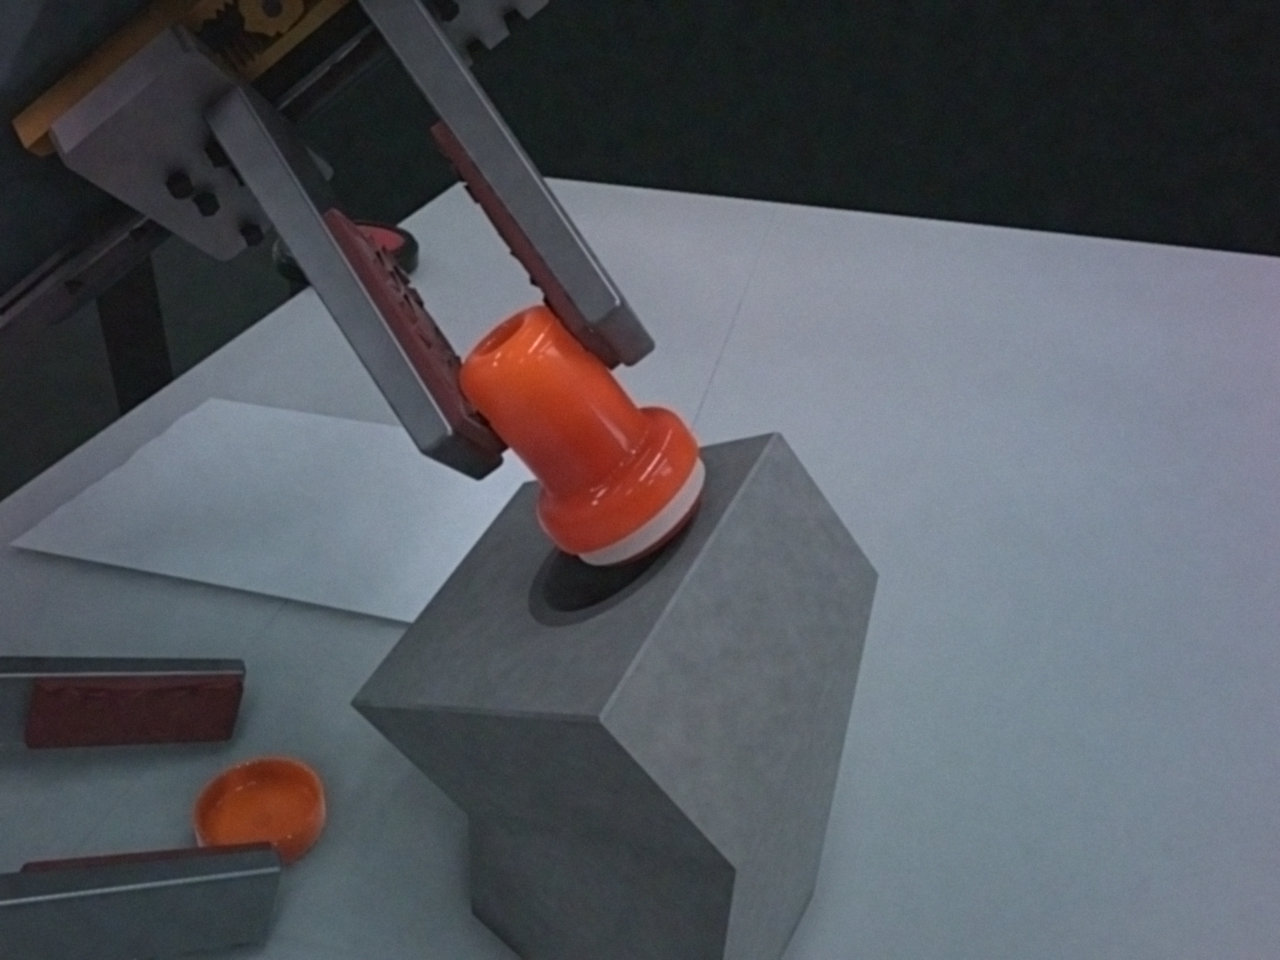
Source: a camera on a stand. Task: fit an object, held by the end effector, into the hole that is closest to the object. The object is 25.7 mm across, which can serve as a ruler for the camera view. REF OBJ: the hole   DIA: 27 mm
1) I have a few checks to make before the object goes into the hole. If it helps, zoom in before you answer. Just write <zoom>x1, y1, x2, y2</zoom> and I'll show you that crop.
<zoom>440, 250, 880, 690</zoom>
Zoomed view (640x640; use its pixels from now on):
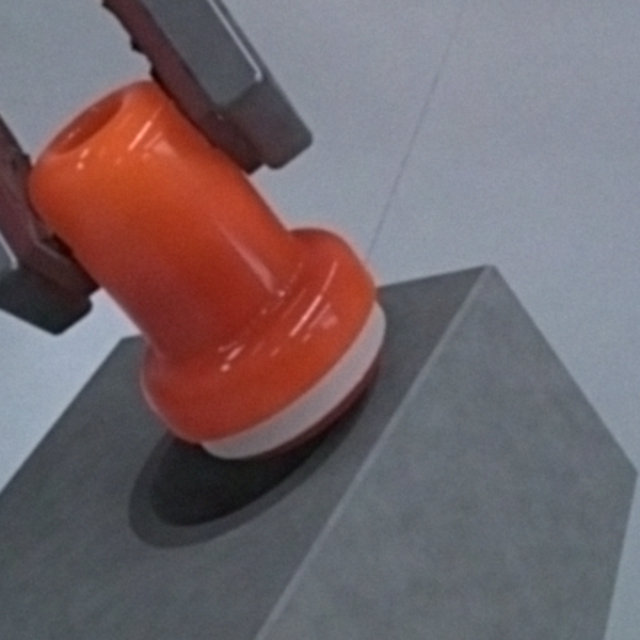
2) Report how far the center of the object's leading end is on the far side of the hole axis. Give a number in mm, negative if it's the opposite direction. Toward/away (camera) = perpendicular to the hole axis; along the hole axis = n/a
-6
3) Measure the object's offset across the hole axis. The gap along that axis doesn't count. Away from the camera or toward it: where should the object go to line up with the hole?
Away from it
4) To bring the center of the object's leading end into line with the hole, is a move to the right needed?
No
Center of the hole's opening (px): (250, 432)
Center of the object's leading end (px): (301, 388)
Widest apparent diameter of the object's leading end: 212 px
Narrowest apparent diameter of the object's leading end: 92 px
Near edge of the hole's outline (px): (285, 479)
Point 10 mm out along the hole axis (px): (195, 365)
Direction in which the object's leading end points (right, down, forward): [0.57, 0.71, 0.41]
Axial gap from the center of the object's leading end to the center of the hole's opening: 3 mm
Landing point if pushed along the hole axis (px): (318, 408)
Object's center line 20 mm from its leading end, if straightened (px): (187, 244)
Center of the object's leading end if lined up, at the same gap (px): (234, 412)
